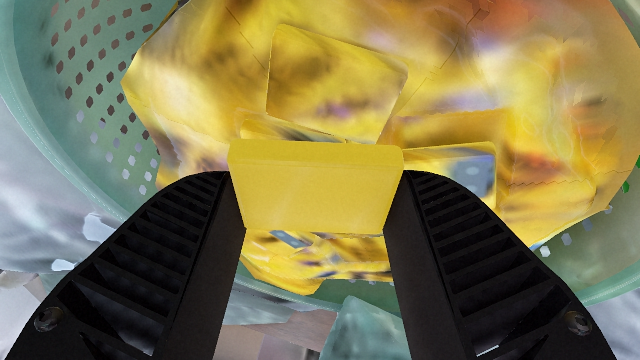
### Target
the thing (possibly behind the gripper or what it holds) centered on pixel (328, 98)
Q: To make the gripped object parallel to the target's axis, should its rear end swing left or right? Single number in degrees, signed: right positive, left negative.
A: -10.8
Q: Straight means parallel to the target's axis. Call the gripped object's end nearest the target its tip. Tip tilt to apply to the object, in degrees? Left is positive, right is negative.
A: -10.8°
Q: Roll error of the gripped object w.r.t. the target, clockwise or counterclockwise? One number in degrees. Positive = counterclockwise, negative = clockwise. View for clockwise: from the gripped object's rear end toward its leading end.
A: 9.1
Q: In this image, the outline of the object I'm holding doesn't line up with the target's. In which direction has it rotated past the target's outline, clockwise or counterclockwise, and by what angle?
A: Counterclockwise, 9.1°.
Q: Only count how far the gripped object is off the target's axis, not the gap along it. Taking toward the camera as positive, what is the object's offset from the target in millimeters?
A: -2 mm
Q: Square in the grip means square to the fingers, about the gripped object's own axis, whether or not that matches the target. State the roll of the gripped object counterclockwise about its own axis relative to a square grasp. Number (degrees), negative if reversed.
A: -1.6
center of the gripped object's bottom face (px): [315, 181]
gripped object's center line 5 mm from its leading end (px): [314, 196]
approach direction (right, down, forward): [0.22, -0.77, 0.60]
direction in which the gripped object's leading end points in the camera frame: [0.03, -0.80, 0.61]
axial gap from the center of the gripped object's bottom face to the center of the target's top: 3.0 cm
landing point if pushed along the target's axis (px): [336, 106]
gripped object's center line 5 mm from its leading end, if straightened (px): [310, 196]
